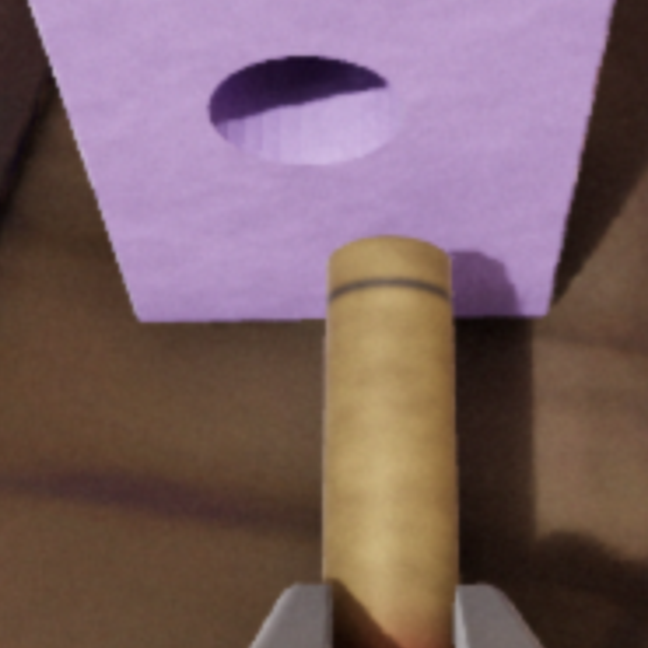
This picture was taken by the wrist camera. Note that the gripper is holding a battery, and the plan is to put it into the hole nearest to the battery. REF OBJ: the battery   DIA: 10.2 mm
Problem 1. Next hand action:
Tilt the battery's tail end 4° closer to the camera, pivoting on its leading end. Shift the battery 6.6 mm left and 8.2 mm closer to the camera. Then slide it straight in.
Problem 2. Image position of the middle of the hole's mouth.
(306, 113)
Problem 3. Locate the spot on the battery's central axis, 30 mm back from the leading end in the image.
(391, 612)
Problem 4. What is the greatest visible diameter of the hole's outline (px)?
196 px
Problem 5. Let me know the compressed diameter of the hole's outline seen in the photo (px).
108 px
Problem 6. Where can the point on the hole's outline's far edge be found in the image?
(309, 164)
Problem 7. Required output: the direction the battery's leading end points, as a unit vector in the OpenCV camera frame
[-0.01, -0.91, 0.40]
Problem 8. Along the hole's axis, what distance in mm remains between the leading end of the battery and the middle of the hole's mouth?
7.6 mm
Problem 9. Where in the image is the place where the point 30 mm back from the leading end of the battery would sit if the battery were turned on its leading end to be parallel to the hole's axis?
(395, 606)
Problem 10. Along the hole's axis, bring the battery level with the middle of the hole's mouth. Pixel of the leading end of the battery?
(387, 166)
